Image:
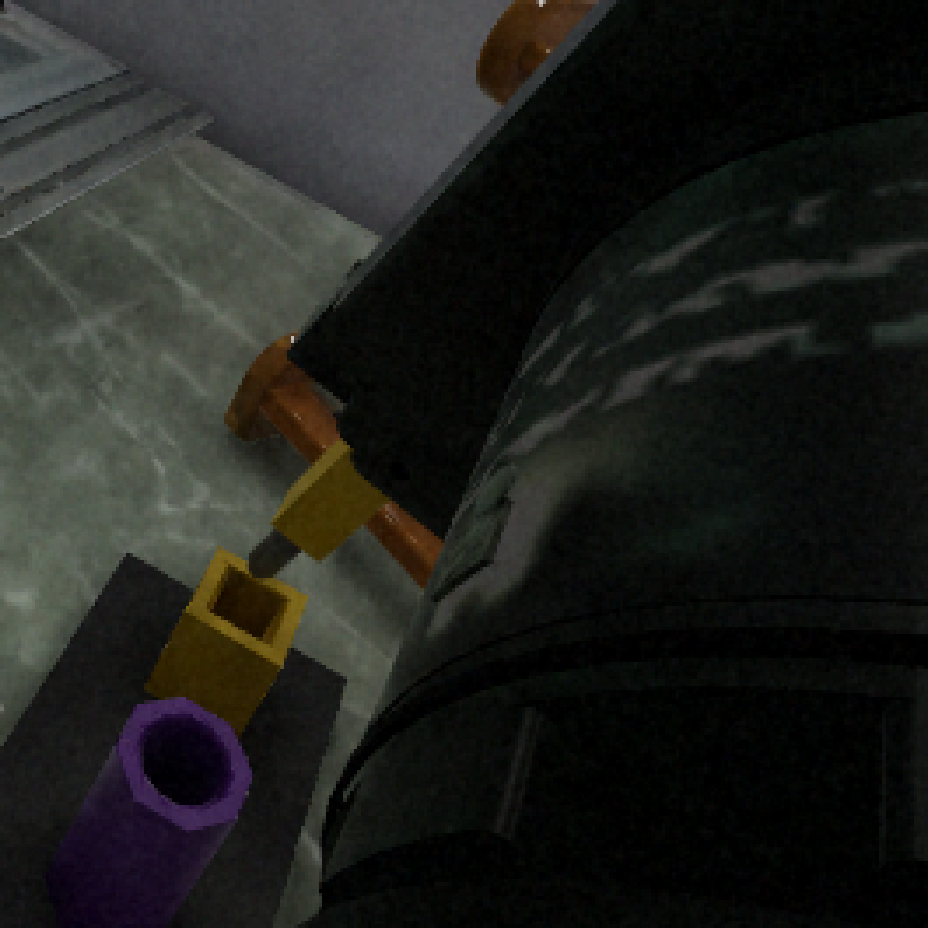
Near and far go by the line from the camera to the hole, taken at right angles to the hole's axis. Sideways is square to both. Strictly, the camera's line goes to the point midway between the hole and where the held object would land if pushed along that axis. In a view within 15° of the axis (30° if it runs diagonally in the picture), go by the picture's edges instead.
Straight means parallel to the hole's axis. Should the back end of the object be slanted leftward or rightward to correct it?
It should be slanted leftward.
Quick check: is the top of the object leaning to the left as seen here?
No.
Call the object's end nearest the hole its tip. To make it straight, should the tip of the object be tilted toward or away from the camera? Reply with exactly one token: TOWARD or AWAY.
TOWARD
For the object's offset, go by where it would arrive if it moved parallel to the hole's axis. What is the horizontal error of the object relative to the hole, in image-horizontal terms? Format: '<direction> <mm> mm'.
left 2.5 mm
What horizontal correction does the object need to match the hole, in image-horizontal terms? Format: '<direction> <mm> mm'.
right 2.5 mm
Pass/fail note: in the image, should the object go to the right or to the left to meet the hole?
To the right
